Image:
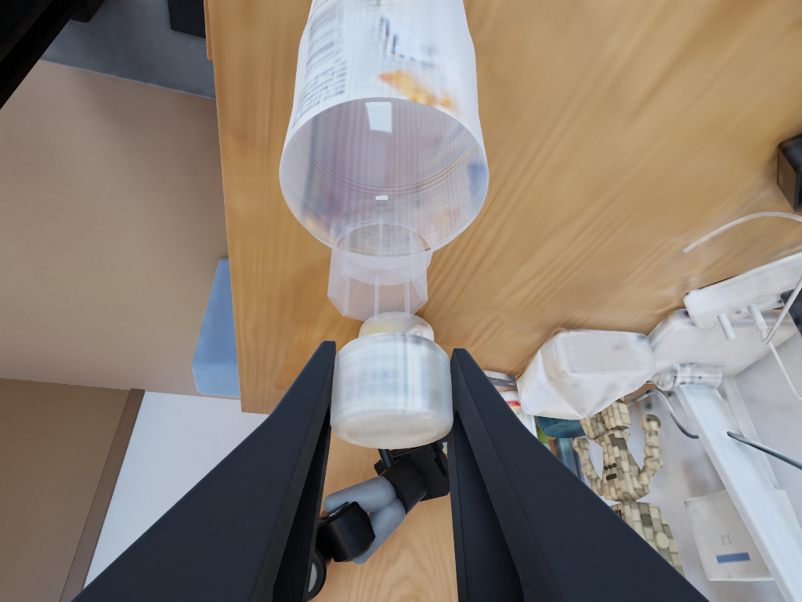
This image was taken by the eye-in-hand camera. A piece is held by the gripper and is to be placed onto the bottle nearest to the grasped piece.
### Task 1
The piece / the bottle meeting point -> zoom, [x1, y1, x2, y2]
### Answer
[230, 230, 480, 480]
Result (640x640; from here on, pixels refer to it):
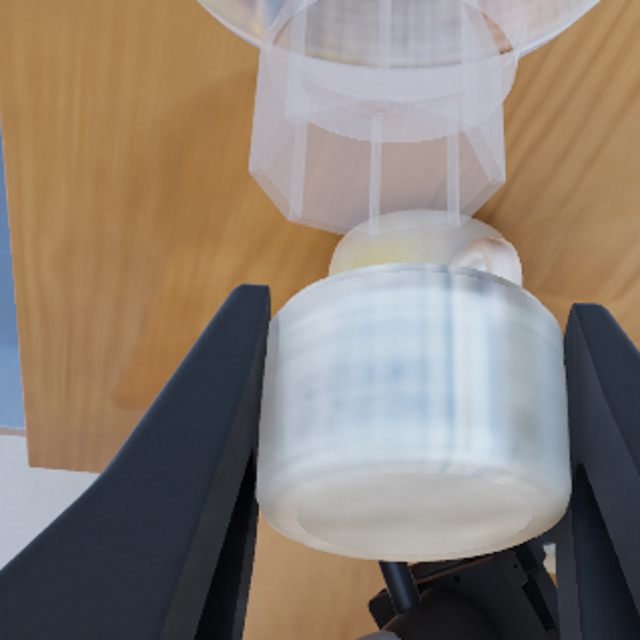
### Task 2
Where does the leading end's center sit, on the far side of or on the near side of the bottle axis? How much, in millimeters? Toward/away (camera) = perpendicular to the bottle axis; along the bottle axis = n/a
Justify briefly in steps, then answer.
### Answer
Leading end at [413, 327], bottle at [377, 176]
Gap along the axis ≈ 8.8 mm
Pushed straight on, it lands at [413, 251]
Its miss has a component of 73.8 px to the far side
Scale that way ≈ 5.39 px/mm
Offset = 73.8 / 5.39 = 13.7 mm
=> 13.7 mm to the far side
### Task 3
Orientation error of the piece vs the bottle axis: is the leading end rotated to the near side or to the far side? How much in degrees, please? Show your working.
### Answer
Leading end at [413, 327]
10 mm back along its center line: [413, 421]
If it were straight, that would be at [412, 422]
The difference has a component of 0.8 px to the near side
At about 4.14 px/mm, that's 0.8 / 4.14 = 0.2 mm
Its back end leans asin(0.2 / 10) = 1° that way, so its leading end points to the far side
=> 1° to the far side
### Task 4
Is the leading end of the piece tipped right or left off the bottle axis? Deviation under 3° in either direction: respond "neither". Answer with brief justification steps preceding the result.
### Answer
Leading end at [413, 327]
10 mm back along its center line: [413, 421]
If it were straight, that would be at [412, 422]
The difference has a component of 1.2 px right
At about 10.53 px/mm, that's 1.2 / 10.53 = 0.1 mm
Its back end leans asin(0.1 / 10) = 1° that way, so its leading end points left
=> neither
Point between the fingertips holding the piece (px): [417, 336]
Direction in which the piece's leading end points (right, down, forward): [-0.02, -0.82, 0.57]
